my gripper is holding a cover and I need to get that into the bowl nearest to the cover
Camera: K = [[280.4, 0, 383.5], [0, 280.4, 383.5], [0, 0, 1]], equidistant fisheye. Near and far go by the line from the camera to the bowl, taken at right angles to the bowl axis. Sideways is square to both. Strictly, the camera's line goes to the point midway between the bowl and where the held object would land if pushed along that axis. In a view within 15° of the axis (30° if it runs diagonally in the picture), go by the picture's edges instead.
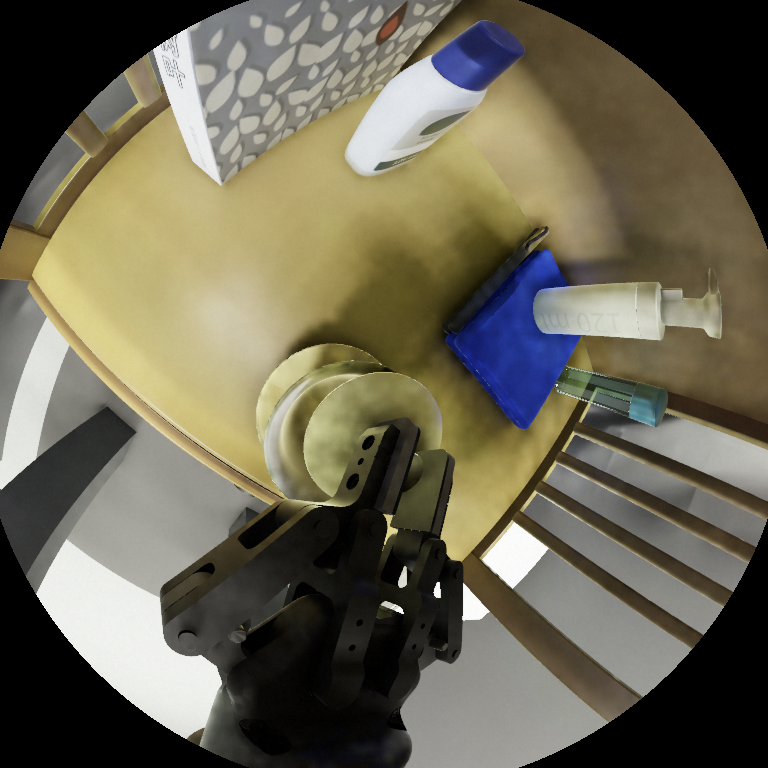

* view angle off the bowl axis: 30°

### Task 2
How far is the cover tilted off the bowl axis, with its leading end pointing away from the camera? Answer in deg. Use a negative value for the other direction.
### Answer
0
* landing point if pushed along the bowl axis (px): (373, 439)

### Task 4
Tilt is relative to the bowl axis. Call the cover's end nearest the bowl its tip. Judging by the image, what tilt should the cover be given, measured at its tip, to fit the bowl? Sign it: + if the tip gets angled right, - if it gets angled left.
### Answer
-2°
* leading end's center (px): (377, 444)
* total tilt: 2°
